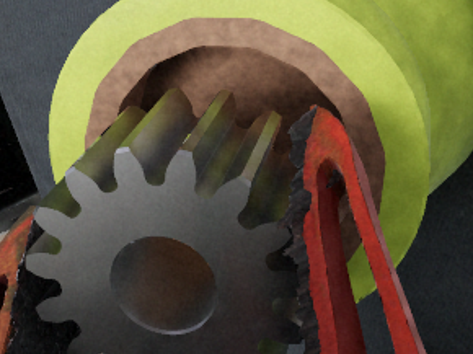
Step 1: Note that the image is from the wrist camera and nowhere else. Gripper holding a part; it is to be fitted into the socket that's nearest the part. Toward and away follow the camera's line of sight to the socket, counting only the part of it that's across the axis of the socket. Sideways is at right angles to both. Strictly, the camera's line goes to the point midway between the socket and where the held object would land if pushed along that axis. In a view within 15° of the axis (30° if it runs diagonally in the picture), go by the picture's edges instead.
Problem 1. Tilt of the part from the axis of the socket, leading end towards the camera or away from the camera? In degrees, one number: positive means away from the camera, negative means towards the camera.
0.3
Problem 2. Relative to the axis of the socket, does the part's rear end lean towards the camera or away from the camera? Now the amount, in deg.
towards, 0.3°
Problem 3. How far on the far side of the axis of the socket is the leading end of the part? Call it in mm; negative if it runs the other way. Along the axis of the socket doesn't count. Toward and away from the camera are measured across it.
5
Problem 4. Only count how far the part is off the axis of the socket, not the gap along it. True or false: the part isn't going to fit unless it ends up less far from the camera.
True
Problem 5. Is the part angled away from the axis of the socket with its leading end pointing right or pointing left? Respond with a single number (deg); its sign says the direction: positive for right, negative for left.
-0.4
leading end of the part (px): (207, 205)
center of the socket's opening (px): (229, 165)
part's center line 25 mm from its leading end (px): (164, 285)
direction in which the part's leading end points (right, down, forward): [0.20, -0.32, 0.93]
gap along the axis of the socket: 7 mm
